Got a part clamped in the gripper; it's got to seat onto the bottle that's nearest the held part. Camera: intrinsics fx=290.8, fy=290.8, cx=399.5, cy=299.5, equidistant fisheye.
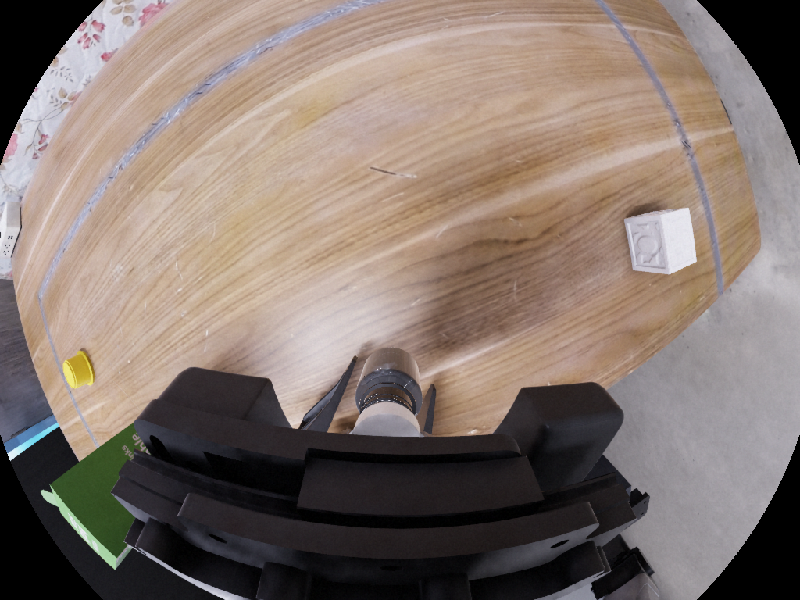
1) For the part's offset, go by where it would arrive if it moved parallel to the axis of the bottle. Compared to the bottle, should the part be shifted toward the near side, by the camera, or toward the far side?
Toward the near side, 2.0 mm.
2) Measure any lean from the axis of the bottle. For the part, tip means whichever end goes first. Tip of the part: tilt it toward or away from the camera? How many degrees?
Toward, 11°
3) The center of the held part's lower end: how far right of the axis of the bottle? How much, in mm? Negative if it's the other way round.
0.9
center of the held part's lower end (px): [387, 431]
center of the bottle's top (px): [386, 422]
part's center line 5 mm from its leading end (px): [386, 435]
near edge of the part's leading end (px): [389, 402]
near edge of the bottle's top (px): [388, 398]
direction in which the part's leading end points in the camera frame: [0.00, 0.04, 1.00]
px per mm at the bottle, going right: 1.7
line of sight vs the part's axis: 24 deg
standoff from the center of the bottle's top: 6.8 mm
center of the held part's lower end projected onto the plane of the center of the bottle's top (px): [387, 425]
